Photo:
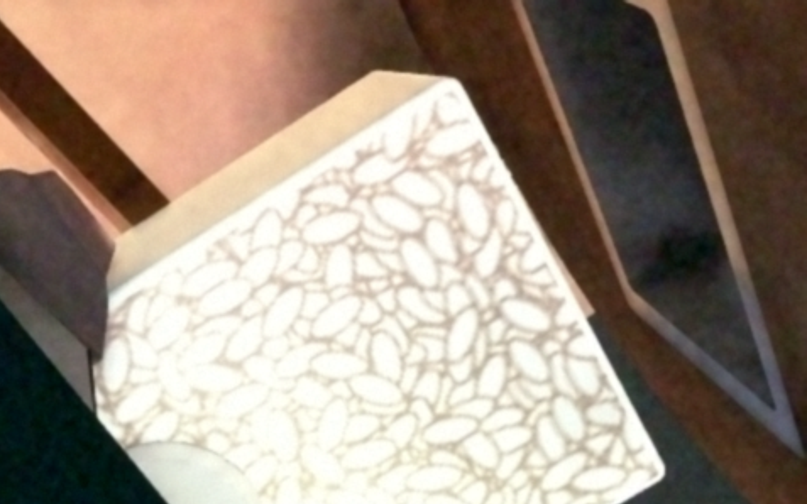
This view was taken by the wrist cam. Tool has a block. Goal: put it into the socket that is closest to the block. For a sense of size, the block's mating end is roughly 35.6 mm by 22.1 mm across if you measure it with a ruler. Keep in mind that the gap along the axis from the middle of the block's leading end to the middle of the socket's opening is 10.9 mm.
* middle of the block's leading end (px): [517, 258]
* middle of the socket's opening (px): [639, 180]
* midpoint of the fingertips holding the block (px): [151, 468]
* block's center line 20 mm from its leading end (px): [307, 389]
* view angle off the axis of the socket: 73.7°
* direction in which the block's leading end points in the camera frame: [0.84, -0.53, -0.13]
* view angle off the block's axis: 78.4°
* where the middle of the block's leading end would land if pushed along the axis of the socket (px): [641, 187]
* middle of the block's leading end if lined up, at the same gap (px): [515, 252]
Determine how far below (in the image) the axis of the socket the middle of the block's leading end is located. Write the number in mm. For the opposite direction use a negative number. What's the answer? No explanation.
0.5
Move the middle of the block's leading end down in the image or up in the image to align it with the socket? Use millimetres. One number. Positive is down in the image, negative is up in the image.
-0.5
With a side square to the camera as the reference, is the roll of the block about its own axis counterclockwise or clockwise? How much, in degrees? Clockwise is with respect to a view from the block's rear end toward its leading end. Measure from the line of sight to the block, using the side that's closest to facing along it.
20.1° clockwise
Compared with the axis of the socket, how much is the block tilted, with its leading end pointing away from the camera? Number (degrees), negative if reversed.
1.6
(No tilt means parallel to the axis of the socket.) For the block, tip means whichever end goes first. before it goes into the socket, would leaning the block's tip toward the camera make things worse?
no
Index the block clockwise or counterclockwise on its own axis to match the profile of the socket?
clockwise
